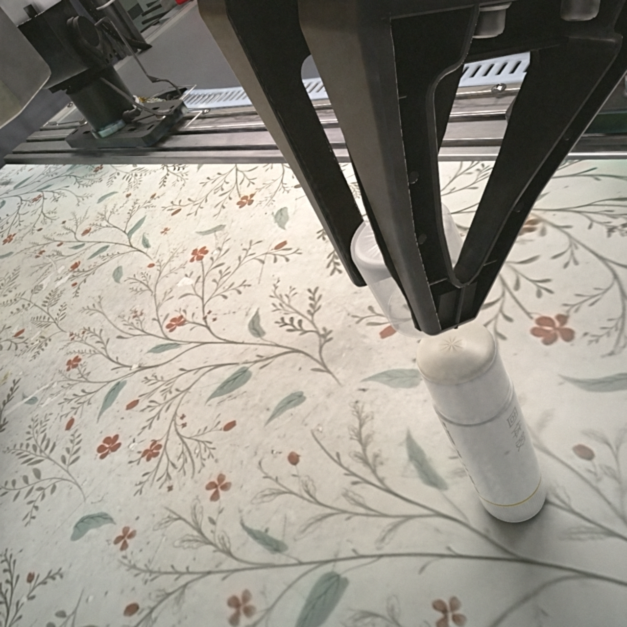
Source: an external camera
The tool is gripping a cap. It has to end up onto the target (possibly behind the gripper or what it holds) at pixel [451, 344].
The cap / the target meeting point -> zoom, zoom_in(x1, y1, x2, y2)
zoom_in(350, 220, 510, 380)
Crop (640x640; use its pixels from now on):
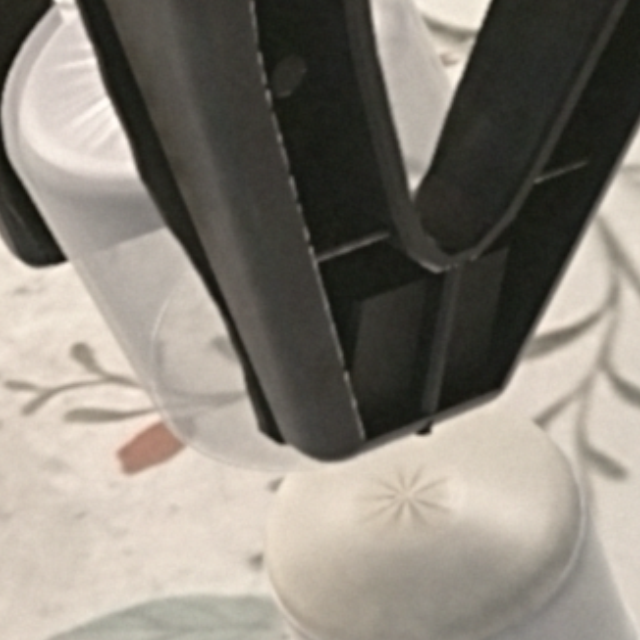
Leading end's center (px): (330, 315)
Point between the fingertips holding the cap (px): (233, 302)
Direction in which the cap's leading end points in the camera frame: [0.46, 0.63, 0.63]
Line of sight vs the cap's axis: 46°
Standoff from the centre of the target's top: 19.1 mm
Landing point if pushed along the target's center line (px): (404, 495)
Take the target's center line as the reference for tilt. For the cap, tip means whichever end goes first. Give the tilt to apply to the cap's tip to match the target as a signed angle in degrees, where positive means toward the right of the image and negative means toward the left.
-3°
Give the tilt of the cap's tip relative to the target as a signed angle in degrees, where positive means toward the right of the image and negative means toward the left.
+3°
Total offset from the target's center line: 0.3 mm
